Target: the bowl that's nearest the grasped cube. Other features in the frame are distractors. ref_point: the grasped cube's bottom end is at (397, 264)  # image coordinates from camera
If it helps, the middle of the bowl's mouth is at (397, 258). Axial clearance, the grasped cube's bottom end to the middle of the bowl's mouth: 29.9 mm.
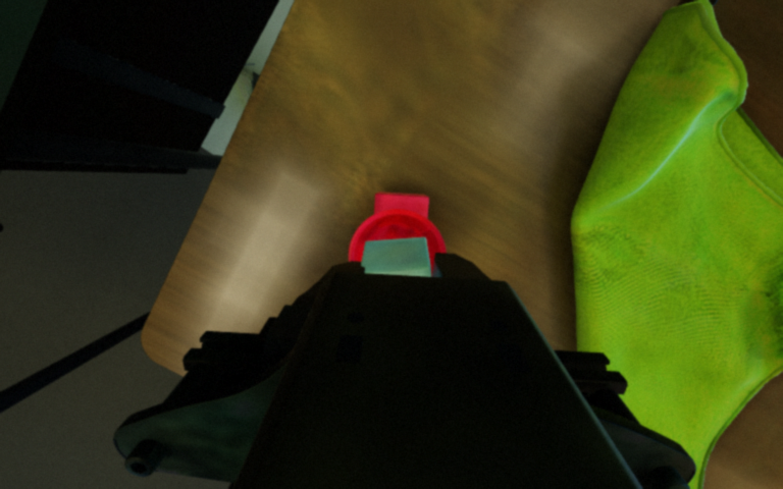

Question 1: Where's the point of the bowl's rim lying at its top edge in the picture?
(397, 213)
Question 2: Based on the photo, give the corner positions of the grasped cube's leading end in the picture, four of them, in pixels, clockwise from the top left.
(364, 239), (426, 235), (428, 288), (372, 291)
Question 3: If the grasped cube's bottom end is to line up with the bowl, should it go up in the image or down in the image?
Down
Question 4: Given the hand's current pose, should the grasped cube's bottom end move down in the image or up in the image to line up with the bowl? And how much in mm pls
Down, 4.3 mm
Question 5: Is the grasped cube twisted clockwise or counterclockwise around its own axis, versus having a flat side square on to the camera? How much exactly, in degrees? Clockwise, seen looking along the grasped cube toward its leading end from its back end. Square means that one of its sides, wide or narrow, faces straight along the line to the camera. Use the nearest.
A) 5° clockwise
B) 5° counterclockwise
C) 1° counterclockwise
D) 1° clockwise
B
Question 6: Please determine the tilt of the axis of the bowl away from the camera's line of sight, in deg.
13°
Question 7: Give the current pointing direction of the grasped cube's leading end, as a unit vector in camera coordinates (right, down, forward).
[0.02, -0.46, 0.89]
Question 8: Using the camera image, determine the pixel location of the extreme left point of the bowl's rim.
(353, 257)
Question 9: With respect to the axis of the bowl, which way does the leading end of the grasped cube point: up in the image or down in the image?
Up
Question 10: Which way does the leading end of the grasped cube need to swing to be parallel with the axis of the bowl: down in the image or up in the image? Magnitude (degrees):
Down, 17°
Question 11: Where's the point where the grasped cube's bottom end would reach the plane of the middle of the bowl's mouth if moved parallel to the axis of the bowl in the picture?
(397, 249)
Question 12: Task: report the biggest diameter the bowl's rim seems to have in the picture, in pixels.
88 px
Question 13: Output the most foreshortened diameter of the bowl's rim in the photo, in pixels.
85 px
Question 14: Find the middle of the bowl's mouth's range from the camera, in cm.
16.2 cm
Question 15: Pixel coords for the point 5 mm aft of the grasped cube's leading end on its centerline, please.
(397, 271)
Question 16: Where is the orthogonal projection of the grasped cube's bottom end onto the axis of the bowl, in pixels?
(397, 275)
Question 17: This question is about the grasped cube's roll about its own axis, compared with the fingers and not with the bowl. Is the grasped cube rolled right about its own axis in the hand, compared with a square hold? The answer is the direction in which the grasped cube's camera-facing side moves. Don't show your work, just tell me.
No
